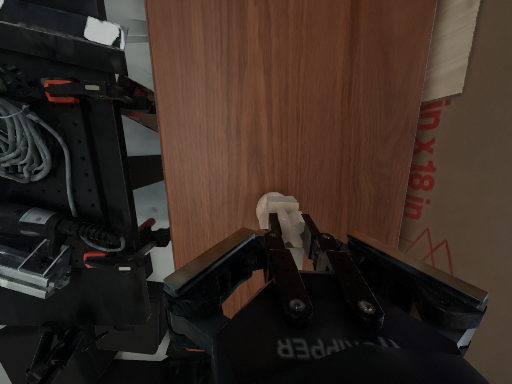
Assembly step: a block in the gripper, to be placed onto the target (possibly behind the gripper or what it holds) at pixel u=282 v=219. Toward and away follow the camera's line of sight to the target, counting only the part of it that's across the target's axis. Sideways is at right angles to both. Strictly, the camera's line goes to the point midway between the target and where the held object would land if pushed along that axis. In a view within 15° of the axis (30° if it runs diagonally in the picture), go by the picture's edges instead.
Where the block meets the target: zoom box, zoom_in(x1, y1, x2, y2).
zoom_in(240, 170, 340, 270)
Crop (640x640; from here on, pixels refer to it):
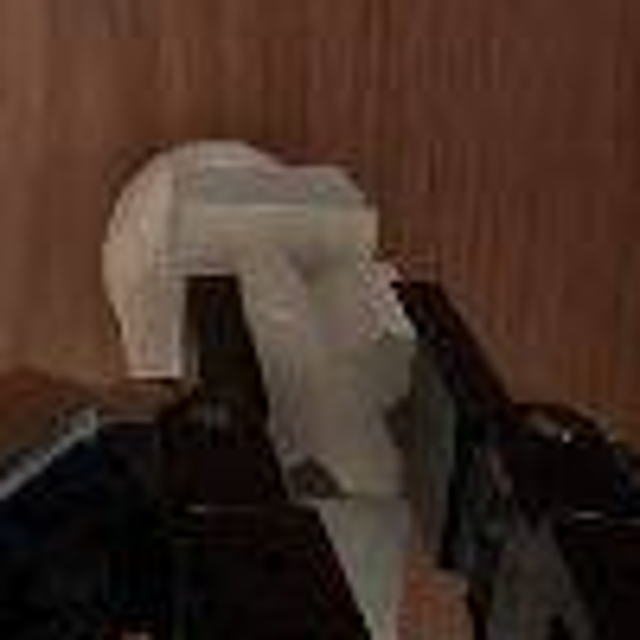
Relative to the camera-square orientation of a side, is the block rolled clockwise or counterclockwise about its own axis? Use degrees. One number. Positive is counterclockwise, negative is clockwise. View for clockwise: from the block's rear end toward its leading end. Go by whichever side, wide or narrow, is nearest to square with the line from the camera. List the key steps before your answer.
Across its leading end, its midline runs from [216, 315] to [376, 338]
Square to the camera, that would run from [219, 350] to [375, 302]
So it's rolled about 28° clockwise
So: -28
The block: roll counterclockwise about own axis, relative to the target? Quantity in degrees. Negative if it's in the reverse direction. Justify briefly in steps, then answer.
Across its leading end, its midline runs from [216, 315] to [376, 338]
Matched to the target, that would run from [215, 323] to [378, 329]
So it's rolled about 6° clockwise
So: -6
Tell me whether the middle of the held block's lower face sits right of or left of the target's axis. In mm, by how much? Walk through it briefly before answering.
Leading end at [297, 326], target at [273, 316]
Gap along the axis ≈ 4.8 mm
Pushed straight on, it lands at [292, 315]
Its miss has a component of 18.6 px right
Scale that way ≈ 6.63 px/mm
Offset = 18.6 / 6.63 = 2.8 mm
So: 2.8 mm right
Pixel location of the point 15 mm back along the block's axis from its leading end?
[312, 373]
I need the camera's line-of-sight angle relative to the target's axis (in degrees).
21
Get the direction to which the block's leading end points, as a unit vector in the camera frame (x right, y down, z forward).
[0.02, -0.28, 0.96]
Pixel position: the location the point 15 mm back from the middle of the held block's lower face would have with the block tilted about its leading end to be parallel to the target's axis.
[312, 366]
